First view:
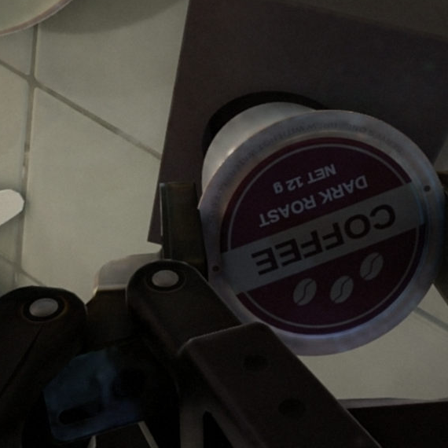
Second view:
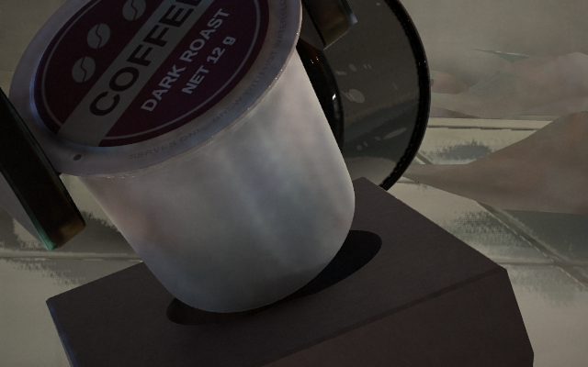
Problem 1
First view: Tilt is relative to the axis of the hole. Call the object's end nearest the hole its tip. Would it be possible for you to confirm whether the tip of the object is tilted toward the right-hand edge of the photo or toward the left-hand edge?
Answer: It is tilted toward the left-hand edge.
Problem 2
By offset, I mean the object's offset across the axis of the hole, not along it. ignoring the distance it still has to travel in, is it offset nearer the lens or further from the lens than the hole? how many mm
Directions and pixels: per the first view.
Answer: nearer the lens, 1 mm
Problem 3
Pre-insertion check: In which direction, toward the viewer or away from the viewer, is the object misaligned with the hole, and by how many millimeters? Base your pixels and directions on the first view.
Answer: Toward the viewer, 1 mm
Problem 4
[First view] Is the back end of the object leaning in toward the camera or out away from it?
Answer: toward
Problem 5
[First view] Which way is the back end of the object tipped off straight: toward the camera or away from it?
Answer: The back end is tipped toward the camera.
